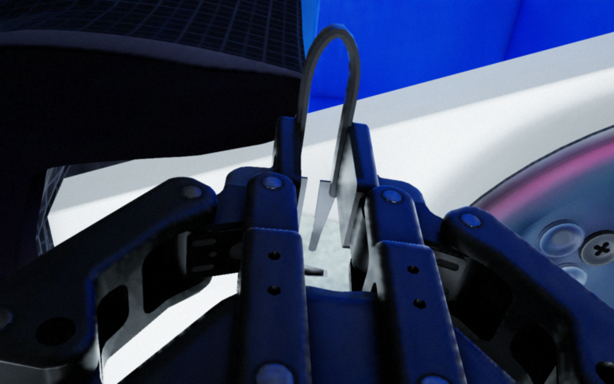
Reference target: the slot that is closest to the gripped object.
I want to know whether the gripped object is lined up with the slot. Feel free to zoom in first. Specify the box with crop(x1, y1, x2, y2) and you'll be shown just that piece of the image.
crop(150, 120, 370, 340)
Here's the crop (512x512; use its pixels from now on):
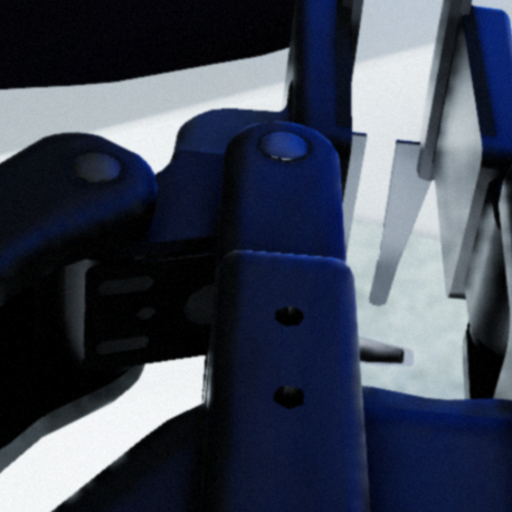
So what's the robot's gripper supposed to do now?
Tilt the gripped object's back end 7.3° right and 3.2° toward the camera, pivoting on its leading end. Shift the gripped object 2 mm right and 2 mm away from the camera. Then slide it straight in.
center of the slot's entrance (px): [350, 347]
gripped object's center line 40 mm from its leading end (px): [394, 59]
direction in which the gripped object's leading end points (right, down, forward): [-0.14, 0.87, 0.48]
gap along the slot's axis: 10 mm
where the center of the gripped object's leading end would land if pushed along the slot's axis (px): [338, 350]
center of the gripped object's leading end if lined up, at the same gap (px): [367, 297]
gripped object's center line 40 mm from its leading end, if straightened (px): [428, 75]
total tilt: 8.0°
